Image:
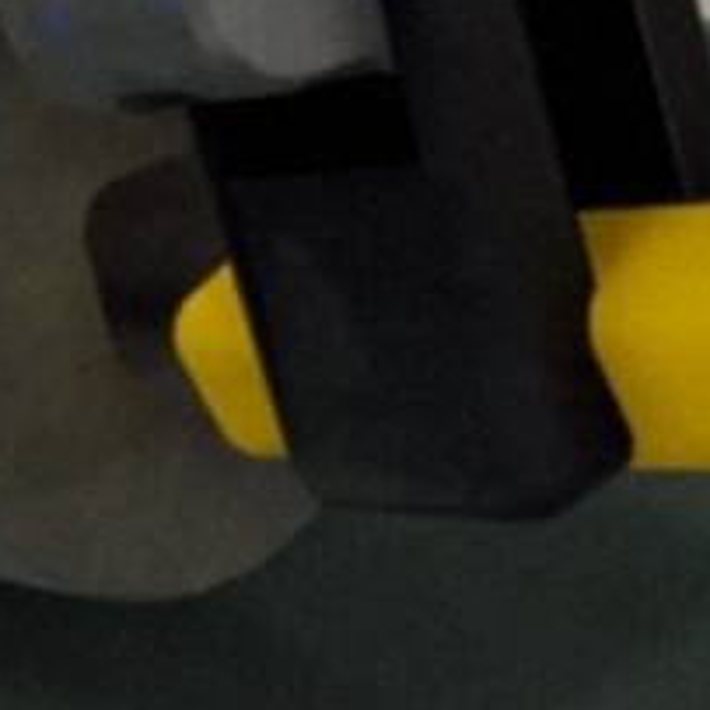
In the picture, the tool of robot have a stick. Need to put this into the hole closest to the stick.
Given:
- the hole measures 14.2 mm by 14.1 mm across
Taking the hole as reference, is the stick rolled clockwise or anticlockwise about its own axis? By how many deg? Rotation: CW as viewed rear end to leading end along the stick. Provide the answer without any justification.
anticlockwise, 14°
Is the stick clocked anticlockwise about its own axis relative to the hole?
yes
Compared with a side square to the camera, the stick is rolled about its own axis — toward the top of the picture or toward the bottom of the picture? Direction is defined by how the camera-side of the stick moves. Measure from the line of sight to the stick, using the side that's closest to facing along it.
down
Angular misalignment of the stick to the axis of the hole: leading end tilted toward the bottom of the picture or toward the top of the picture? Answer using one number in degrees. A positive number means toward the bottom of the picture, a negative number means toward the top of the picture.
4
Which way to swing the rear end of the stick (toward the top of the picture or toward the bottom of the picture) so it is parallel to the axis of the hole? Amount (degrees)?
down, 4°
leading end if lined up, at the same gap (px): (251, 265)
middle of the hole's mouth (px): (176, 261)
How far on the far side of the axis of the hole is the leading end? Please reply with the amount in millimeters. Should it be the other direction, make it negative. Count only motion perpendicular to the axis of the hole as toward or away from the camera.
0
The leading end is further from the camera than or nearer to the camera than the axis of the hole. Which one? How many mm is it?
0 mm
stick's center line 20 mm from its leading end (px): (457, 339)
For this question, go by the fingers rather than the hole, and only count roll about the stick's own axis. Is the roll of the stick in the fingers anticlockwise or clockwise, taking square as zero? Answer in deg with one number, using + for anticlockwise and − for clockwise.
14
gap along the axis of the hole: 8 mm
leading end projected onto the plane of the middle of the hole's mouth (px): (166, 336)
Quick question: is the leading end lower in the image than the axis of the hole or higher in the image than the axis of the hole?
lower
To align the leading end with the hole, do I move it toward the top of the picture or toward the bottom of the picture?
up
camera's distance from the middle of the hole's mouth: 17.6 cm
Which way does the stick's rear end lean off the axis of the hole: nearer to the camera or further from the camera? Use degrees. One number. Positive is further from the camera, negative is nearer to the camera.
-2
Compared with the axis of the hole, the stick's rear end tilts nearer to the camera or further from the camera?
nearer
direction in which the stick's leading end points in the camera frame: [-0.69, 0.07, 0.72]
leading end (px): (241, 343)
